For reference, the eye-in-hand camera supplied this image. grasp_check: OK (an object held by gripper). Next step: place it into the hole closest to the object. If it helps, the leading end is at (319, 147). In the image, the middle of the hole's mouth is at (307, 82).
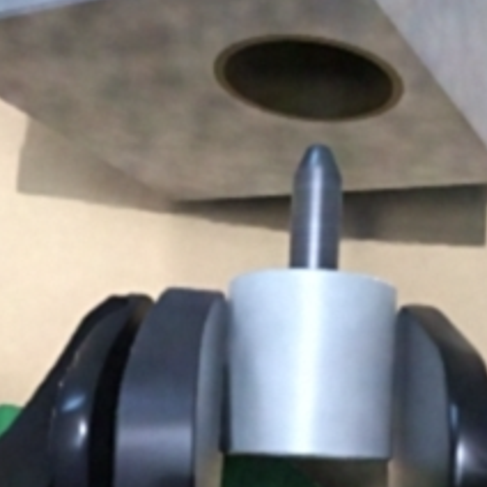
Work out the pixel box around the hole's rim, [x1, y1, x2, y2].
[223, 39, 393, 118]

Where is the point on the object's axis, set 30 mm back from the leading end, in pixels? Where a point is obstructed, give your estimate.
(307, 392)

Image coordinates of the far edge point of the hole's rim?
(304, 117)

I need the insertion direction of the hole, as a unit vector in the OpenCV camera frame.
[0.13, -0.97, 0.19]

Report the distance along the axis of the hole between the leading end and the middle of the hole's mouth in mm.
8.2 mm

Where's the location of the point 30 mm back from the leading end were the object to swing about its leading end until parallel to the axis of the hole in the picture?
(287, 390)

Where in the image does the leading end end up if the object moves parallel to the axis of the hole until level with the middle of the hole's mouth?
(327, 84)

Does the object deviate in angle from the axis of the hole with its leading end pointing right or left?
Left

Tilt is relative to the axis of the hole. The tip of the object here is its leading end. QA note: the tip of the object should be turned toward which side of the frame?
Right

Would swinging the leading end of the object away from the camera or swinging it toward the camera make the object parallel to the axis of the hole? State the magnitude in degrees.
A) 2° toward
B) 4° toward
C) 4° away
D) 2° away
D

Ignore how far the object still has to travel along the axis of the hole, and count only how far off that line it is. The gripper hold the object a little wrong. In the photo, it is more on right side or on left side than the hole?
Right side
